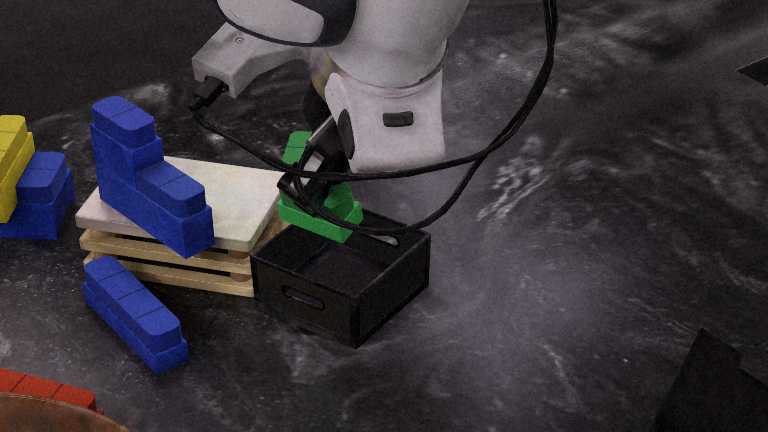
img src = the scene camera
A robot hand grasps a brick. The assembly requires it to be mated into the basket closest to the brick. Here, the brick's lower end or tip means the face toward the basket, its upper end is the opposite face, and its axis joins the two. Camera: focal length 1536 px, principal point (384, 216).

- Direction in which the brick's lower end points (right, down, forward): [0.14, 0.69, 0.71]
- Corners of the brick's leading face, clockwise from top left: (301, 195), (363, 218), (343, 243), (280, 219)

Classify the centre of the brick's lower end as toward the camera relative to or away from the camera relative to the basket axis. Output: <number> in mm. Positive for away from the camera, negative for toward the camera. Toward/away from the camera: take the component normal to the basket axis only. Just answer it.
-15

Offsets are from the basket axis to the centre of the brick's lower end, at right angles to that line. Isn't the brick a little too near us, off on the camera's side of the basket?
Yes

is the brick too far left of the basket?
yes

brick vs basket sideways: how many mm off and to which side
15 mm, left

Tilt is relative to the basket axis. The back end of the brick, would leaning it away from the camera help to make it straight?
Yes

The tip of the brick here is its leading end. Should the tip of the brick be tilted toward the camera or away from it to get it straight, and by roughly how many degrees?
Toward the camera, 12°
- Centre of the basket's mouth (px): (341, 244)
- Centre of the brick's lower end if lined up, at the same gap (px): (339, 207)
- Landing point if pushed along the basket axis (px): (323, 255)

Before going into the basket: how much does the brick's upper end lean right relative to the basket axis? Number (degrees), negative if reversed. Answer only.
-8

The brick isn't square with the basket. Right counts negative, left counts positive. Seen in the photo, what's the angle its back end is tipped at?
8°
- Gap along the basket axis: 37 mm
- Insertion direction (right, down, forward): [0.02, 0.83, 0.56]
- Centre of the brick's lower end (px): (321, 219)
